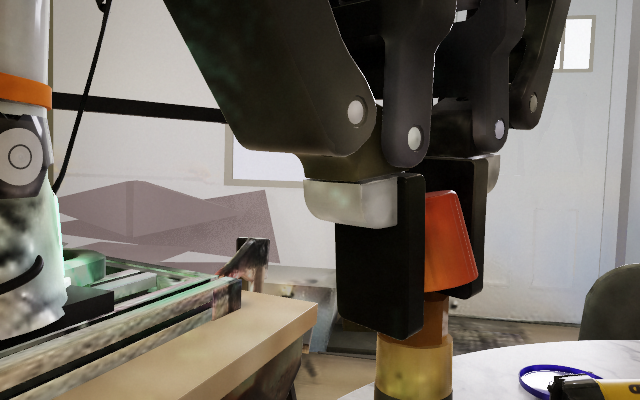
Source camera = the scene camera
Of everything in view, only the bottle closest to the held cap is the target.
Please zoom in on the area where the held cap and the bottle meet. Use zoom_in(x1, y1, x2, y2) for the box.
zoom_in(340, 210, 530, 400)
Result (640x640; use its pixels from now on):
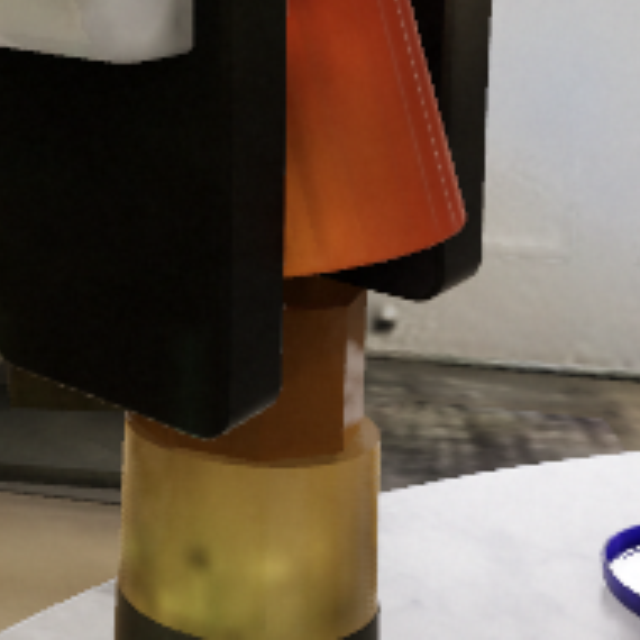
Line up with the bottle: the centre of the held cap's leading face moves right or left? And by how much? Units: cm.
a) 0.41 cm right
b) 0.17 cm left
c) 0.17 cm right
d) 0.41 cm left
d
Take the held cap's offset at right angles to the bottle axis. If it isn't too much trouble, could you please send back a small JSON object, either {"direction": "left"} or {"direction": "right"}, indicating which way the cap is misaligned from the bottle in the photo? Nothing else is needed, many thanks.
{"direction": "right"}
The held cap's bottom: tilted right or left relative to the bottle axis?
right
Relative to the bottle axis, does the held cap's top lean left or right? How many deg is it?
left, 11°
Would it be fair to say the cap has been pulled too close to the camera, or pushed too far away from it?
pulled
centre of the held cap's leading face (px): [302, 240]
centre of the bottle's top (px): [247, 281]
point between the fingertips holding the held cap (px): [241, 319]
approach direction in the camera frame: [-0.02, 1.00, 0.07]
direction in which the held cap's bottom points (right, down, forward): [0.17, 0.99, 0.02]
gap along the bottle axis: 0.64 cm
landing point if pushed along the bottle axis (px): [299, 325]
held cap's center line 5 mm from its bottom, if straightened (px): [305, 172]
